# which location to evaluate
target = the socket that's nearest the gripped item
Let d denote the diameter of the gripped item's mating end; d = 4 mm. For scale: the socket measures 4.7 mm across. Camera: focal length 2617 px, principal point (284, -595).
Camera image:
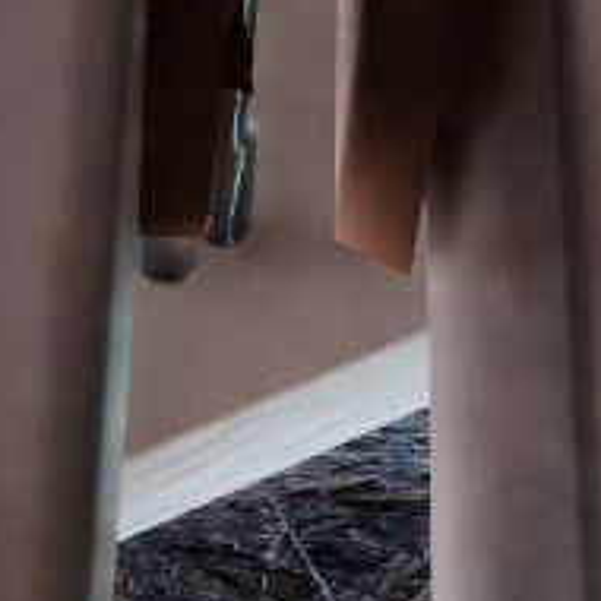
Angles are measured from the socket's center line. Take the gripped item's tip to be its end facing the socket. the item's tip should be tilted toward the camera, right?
no
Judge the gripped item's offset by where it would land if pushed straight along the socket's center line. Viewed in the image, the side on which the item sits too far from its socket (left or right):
Right
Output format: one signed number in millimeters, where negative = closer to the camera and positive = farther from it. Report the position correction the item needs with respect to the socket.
-2
